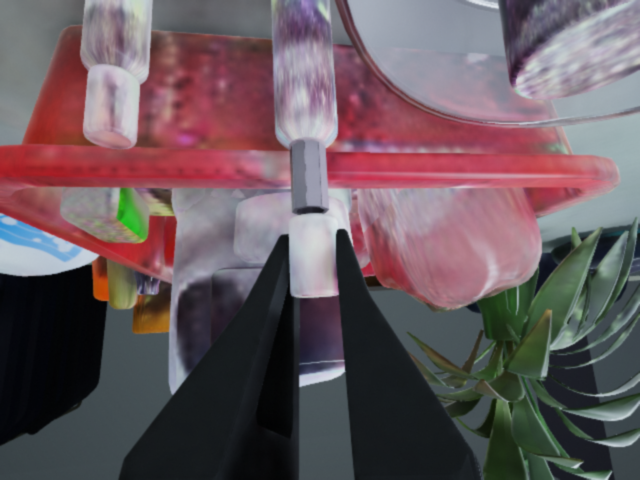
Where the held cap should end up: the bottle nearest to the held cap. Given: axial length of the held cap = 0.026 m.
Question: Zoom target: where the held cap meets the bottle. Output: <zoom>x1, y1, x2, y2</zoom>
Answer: <zoom>240, 190, 380, 330</zoom>
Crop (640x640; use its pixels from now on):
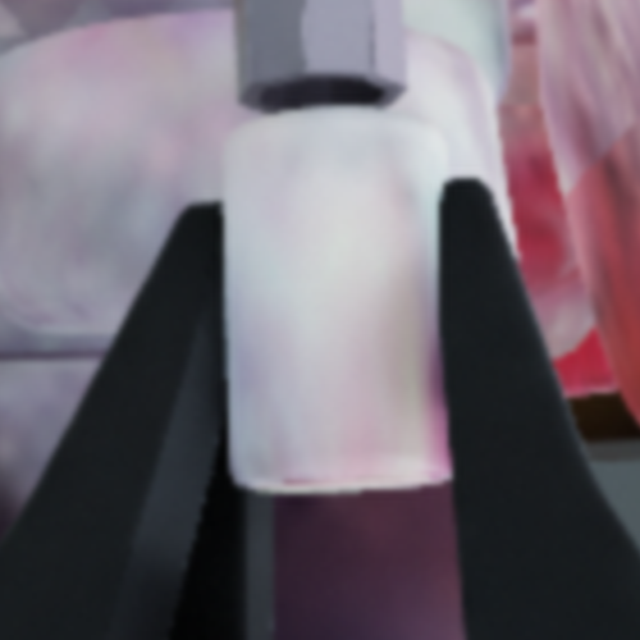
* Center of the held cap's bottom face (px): [333, 134]
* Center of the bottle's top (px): [322, 95]
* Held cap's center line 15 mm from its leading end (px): [341, 332]
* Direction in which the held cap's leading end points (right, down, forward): [-0.04, -0.97, 0.22]
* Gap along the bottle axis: 2.6 mm
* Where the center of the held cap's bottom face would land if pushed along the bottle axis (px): [332, 101]

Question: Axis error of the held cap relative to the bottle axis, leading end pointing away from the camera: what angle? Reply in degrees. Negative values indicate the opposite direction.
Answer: +2

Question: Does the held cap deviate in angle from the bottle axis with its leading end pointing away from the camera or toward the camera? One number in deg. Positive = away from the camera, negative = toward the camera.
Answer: +2

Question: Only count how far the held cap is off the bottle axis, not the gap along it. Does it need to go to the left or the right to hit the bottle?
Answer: left

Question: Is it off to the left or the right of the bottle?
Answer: right
